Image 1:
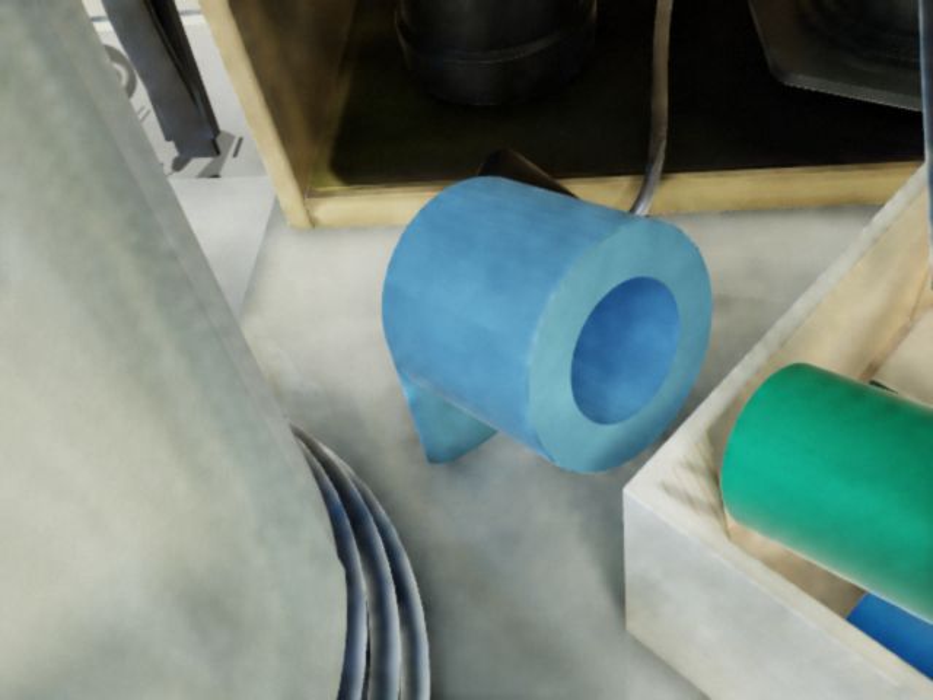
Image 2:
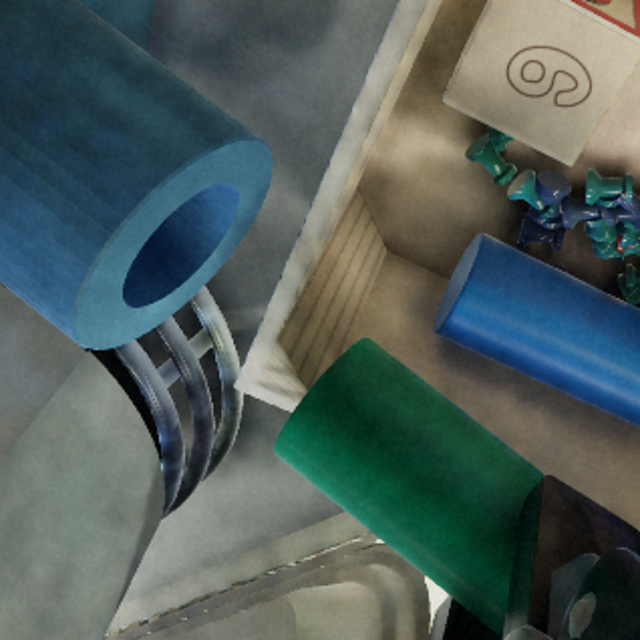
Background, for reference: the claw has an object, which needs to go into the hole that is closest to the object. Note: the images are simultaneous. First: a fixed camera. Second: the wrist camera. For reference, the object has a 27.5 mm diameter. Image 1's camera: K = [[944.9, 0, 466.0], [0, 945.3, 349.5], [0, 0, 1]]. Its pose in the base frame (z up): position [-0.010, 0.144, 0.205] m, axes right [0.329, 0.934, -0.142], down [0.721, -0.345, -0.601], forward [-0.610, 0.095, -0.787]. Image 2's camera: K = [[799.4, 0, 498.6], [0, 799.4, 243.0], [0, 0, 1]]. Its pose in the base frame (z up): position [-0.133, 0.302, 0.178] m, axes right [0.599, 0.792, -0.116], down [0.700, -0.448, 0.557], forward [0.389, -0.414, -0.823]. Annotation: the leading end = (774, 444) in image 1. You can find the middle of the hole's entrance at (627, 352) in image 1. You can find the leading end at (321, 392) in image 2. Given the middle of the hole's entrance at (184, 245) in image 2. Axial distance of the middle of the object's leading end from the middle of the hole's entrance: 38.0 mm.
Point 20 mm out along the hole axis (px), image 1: (711, 387)
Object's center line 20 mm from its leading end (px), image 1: (894, 495)
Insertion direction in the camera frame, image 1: [-0.61, -0.31, 0.73]
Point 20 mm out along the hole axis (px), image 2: (265, 308)
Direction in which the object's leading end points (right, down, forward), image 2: [-0.80, -0.60, 0.09]
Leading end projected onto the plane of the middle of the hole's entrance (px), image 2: (168, 273)
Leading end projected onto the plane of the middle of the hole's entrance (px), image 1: (601, 366)
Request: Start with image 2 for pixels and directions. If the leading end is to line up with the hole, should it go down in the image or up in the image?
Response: Up
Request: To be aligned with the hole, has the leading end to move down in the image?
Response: No
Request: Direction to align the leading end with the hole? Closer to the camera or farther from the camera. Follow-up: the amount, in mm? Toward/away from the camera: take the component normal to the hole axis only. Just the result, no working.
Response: Closer, 3.6 mm
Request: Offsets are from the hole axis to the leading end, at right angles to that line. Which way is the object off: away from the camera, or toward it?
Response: away
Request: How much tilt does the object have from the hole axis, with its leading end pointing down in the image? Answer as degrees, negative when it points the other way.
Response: 0
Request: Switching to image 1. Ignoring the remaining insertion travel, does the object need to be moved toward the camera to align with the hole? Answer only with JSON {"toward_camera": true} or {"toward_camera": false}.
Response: {"toward_camera": false}
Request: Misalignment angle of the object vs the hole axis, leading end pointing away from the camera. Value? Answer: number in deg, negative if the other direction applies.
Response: 1
